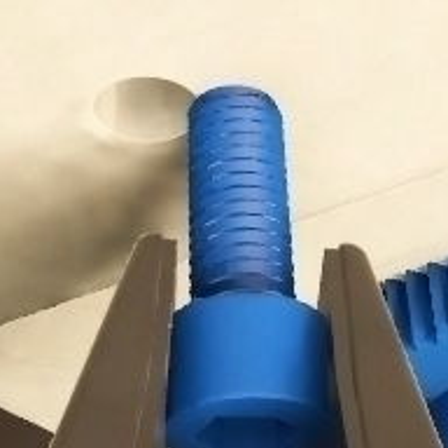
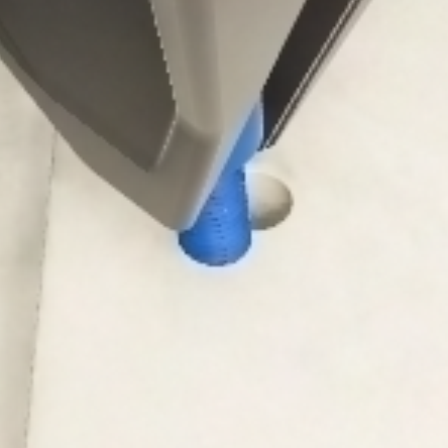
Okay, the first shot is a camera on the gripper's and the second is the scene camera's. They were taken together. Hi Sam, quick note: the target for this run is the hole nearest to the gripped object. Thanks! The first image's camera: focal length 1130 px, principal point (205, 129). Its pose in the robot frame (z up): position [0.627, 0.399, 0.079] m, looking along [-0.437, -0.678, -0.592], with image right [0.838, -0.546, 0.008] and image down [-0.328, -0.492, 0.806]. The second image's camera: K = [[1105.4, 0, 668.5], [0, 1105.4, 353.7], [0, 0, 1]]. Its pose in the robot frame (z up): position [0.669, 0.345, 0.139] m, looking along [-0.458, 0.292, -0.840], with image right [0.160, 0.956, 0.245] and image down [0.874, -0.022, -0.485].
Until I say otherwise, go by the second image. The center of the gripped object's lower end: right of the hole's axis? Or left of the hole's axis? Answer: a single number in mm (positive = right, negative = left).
-5.0
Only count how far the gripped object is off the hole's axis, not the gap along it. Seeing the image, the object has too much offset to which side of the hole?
The left
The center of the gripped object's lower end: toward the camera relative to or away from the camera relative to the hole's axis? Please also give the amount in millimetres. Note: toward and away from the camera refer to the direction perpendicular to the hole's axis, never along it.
toward, 5.6 mm
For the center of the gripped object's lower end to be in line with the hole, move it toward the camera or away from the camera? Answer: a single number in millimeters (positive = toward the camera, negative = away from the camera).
-5.6
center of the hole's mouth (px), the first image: (147, 111)
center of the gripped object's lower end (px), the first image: (235, 114)
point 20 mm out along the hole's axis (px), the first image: (141, 325)
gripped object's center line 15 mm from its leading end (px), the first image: (241, 268)
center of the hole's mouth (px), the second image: (253, 200)
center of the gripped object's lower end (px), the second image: (215, 240)
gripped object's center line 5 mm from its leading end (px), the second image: (211, 216)
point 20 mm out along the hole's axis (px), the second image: (240, 89)
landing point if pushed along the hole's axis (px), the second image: (215, 241)
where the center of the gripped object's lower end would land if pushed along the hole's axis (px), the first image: (235, 112)
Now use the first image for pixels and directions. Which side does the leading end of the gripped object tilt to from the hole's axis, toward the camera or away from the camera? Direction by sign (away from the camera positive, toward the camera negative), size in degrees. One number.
1.3
